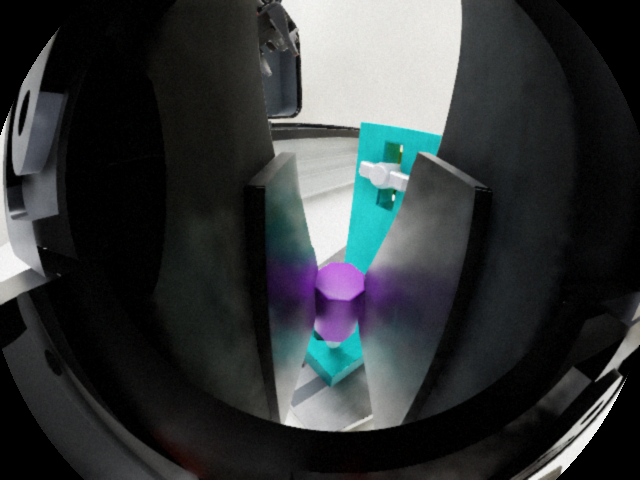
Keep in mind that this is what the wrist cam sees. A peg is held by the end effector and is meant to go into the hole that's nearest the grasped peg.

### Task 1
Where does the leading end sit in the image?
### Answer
x=332, y=344
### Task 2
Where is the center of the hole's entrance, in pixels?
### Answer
x=321, y=332
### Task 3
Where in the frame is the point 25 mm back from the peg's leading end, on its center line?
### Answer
x=335, y=323
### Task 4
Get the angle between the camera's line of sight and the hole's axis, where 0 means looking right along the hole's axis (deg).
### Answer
37.5
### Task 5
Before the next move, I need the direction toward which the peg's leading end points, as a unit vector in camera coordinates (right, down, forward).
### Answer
[0.00, 0.75, 0.66]
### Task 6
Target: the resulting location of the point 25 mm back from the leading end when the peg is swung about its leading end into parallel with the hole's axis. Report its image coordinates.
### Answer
x=337, y=314
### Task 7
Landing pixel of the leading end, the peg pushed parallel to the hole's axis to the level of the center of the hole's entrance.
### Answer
x=332, y=346
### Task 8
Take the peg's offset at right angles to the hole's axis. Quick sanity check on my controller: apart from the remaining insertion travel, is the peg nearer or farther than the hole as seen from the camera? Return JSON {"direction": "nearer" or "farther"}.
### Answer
{"direction": "nearer"}
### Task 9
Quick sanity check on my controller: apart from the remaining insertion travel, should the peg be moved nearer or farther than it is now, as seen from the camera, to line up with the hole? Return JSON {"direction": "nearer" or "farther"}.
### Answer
{"direction": "farther"}
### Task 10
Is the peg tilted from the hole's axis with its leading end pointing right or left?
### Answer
right
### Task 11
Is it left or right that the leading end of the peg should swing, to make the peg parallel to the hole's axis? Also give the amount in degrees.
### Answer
1.7° left
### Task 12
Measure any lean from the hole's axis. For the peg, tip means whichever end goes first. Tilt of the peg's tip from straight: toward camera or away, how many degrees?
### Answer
Away, 11.9°
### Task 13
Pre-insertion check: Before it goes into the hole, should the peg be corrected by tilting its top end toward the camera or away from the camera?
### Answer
Its top end should be tilted 11.9° away from the camera.
